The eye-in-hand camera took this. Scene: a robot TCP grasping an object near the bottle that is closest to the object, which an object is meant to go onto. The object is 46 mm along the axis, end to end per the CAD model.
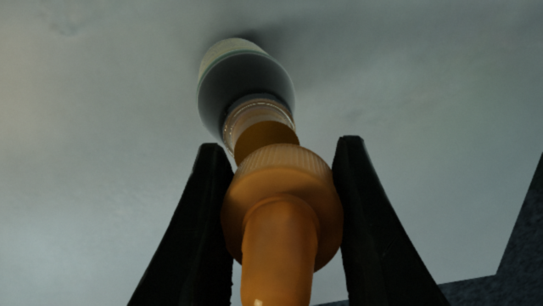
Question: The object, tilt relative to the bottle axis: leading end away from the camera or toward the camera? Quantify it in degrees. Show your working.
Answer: Leading end at [283, 194]
30 mm back along its center line: [278, 254]
If it were straight, that would be at [315, 271]
The difference has a component of 25.1 px toward the camera
At about 3.61 px/mm, that's 25.1 / 3.61 = 7.0 mm
Its back end leans asin(7.0 / 30) = 13° that way, so its leading end points away from the camera
Answer: away, 13 degrees
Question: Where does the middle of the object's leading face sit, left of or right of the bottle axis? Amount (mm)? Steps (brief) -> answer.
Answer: Leading end at [283, 194], bottle at [267, 152]
Gap along the axis ≈ 29.8 mm
Pushed straight on, it lands at [266, 152]
Its miss has a component of 0.7 px left
Scale that way ≈ 2.67 px/mm
Offset = 0.7 / 2.67 = 0.3 mm
Answer: left, 0.3 mm
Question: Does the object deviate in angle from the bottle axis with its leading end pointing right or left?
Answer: right
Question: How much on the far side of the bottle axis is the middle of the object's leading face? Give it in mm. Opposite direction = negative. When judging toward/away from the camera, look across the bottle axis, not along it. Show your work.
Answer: Leading end at [283, 194], bottle at [267, 152]
Gap along the axis ≈ 29.8 mm
Pushed straight on, it lands at [266, 152]
Its miss has a component of 0.8 px toward the camera
Scale that way ≈ 2.39 px/mm
Offset = 0.8 / 2.39 = 0.3 mm
Answer: -0.3
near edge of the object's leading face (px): [266, 145]
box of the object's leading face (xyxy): [231, 142, 337, 241]
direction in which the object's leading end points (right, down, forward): [0.07, -0.27, 0.96]
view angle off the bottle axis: 27 degrees
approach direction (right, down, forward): [-0.18, -0.41, 0.89]
